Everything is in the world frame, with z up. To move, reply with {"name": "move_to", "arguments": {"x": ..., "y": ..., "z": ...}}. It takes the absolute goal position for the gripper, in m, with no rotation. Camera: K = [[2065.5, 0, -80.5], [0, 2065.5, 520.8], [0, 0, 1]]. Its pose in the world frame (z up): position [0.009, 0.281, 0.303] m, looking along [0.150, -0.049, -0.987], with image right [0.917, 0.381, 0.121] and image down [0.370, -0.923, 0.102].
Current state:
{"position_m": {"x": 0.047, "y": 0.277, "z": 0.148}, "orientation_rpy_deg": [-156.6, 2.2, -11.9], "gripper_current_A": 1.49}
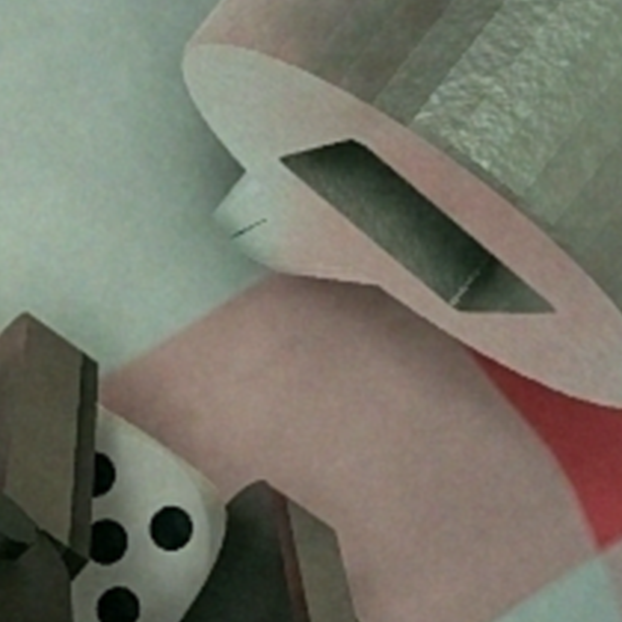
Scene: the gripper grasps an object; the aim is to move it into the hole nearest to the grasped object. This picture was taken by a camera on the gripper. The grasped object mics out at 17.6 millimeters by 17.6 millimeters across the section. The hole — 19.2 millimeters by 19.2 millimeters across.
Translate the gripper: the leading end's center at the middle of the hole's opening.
{"name": "move_to", "arguments": {"x": 0.056, "y": 0.299, "z": 0.162}}
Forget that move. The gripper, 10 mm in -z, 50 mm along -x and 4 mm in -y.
{"name": "move_to", "arguments": {"x": -0.003, "y": 0.273, "z": 0.138}}
